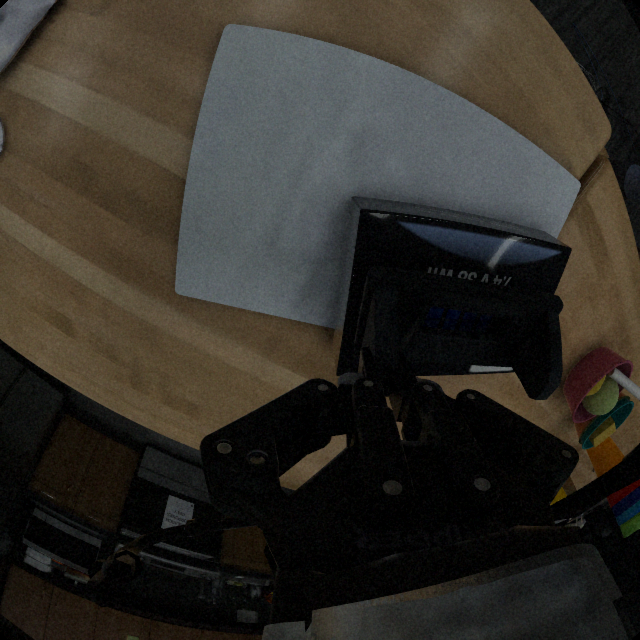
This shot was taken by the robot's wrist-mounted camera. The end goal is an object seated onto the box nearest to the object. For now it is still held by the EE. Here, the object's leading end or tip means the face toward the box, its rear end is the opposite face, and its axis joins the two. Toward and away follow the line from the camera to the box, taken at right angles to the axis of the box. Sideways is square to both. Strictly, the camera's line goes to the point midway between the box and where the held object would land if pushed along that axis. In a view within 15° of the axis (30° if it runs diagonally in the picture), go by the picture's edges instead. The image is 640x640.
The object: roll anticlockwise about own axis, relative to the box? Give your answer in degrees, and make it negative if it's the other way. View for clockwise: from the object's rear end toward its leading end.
0
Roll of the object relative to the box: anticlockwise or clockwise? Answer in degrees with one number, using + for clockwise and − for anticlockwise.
0
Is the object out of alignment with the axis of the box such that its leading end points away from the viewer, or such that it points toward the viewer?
toward
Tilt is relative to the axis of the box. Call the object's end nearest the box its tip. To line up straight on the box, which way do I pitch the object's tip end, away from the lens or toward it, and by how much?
Away from the lens, 2°
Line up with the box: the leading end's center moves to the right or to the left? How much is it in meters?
right, 0.0044 m
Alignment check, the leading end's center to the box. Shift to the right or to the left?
right
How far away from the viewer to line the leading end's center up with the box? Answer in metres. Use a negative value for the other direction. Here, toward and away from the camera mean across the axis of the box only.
0.0144
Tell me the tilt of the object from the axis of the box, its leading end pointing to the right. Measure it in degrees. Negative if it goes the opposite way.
13
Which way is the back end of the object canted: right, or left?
It's canted left.
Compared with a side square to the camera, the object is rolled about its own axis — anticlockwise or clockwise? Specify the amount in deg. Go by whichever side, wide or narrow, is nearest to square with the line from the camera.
clockwise, 36 deg
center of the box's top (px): [464, 312]
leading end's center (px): [461, 319]
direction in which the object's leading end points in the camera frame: [0.08, -0.71, 0.70]
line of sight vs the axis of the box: 44 deg
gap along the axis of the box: 0.0189 m
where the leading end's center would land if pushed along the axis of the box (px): [451, 304]
